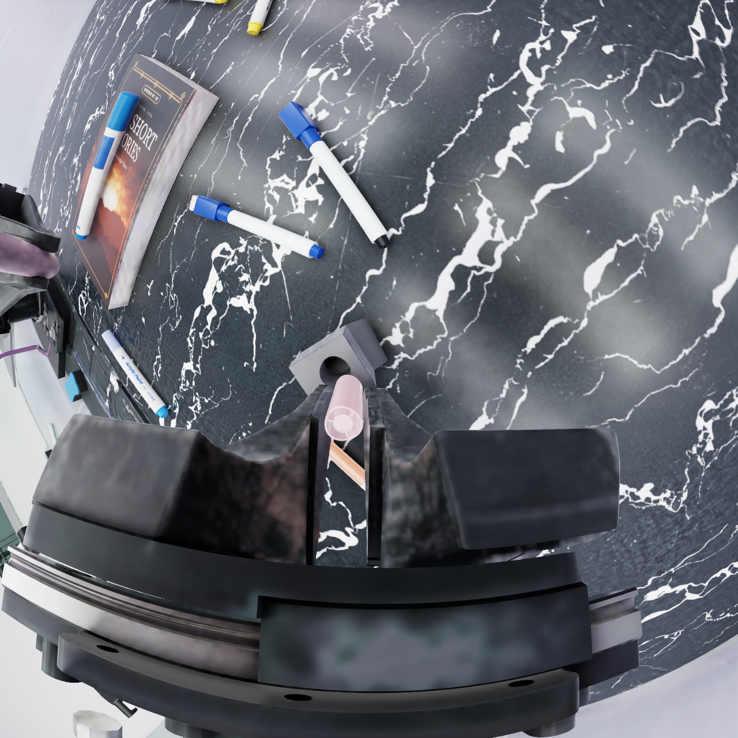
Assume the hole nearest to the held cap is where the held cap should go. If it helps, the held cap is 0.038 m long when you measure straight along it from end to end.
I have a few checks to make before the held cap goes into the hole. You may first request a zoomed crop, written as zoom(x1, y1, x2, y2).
zoom(290, 320, 410, 440)
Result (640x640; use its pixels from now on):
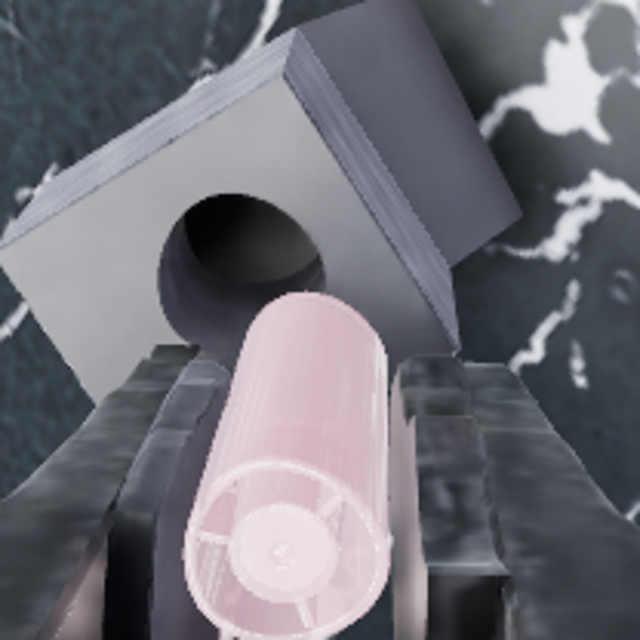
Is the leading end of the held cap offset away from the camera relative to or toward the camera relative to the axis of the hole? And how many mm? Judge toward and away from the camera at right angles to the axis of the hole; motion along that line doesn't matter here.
Away, 5 mm
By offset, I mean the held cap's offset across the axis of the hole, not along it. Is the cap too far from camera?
Yes
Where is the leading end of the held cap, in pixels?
(311, 363)
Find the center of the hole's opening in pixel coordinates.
(239, 277)
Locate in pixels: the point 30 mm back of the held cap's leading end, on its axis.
(290, 504)
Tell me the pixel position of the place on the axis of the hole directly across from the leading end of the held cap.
(236, 285)
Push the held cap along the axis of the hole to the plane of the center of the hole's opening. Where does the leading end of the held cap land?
(313, 353)
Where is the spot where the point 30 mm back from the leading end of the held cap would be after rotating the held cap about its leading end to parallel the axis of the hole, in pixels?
(296, 504)
